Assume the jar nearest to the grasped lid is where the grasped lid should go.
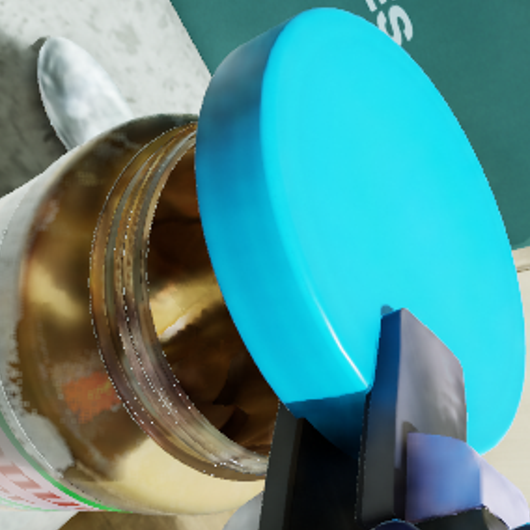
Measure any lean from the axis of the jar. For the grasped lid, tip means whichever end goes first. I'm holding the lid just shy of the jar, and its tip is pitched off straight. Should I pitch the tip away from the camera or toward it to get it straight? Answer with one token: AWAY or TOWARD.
AWAY

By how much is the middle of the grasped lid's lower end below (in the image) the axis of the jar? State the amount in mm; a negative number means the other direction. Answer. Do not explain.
-3.6

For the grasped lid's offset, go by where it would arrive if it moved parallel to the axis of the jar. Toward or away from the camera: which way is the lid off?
Toward the camera

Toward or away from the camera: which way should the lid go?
Away from the camera

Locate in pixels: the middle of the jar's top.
(293, 282)

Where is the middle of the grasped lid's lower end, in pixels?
(358, 247)

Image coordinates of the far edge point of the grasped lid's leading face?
(445, 227)

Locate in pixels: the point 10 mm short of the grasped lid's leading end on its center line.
(397, 231)

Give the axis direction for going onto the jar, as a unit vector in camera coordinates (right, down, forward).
[-0.74, 0.20, 0.64]

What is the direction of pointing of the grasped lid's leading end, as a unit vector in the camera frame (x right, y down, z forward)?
[-0.82, 0.32, 0.47]

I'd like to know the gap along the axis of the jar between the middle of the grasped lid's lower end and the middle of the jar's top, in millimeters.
28.9

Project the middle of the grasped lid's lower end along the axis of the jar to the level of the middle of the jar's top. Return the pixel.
(269, 273)

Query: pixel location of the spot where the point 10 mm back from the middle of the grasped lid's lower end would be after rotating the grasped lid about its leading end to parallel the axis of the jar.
(393, 237)
